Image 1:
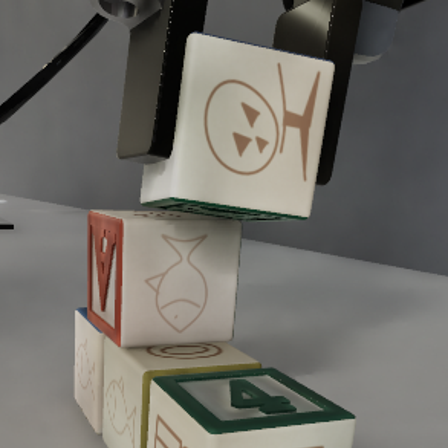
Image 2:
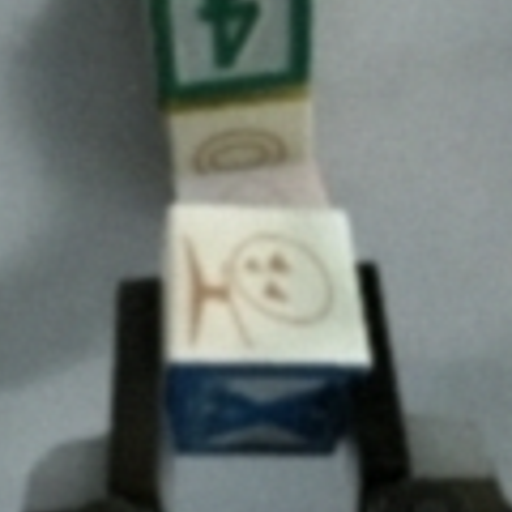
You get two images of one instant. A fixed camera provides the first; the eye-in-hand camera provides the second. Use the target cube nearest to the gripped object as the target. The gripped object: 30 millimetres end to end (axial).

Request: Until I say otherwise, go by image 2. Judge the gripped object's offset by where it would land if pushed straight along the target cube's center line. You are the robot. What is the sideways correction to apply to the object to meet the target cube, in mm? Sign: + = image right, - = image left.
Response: +4 mm
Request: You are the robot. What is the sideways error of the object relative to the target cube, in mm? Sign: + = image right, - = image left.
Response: -4 mm
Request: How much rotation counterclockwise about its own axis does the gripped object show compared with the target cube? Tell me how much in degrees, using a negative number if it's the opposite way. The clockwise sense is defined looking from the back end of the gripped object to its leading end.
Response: -8.1
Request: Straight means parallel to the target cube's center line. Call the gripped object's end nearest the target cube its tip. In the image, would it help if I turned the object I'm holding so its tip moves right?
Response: No
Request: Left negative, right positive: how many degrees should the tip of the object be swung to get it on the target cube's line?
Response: -7.5°
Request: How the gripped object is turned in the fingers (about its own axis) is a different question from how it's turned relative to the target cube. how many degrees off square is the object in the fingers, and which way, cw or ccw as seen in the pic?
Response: 9.1° cw
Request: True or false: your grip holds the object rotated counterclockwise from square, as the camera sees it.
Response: False
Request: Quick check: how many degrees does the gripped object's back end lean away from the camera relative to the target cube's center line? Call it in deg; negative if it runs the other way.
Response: 3.7
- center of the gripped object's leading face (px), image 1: (217, 213)
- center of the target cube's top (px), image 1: (191, 356)
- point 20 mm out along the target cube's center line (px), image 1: (197, 270)
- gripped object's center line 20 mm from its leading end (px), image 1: (231, 117)
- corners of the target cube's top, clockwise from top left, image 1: (120, 350), (232, 343), (265, 362), (143, 371)
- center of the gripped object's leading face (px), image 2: (248, 258)
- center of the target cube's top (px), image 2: (241, 136)
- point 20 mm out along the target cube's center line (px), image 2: (258, 204)
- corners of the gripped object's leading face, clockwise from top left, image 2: (167, 200), (347, 207), (317, 307), (159, 303)
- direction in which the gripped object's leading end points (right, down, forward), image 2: [-0.06, -0.73, 0.68]
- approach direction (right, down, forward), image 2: [-0.17, -0.66, 0.73]
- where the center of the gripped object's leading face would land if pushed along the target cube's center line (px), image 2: (221, 140)
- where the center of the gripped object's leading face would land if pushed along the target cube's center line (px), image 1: (207, 354)
